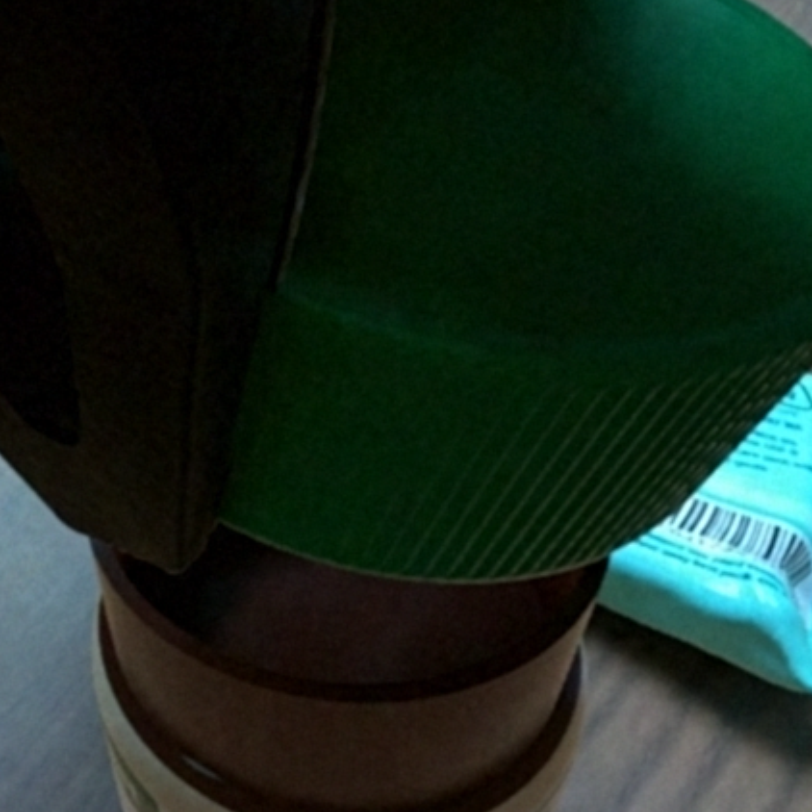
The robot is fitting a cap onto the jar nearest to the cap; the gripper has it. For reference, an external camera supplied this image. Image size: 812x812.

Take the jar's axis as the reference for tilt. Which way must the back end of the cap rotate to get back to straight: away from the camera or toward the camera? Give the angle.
Away from the camera, 8°
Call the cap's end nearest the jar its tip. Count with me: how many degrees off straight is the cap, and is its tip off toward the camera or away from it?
8 degrees, away from the camera.
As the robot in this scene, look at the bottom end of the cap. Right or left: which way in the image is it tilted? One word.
left
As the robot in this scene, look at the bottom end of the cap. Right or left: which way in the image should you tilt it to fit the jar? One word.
right
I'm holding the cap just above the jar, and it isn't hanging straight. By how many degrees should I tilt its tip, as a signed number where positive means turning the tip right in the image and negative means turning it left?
13°
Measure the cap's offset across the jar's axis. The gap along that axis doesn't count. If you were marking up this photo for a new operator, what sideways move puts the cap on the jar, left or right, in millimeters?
Left, 2.5 mm
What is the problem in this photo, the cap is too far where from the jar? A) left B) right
B
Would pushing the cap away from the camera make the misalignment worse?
Yes
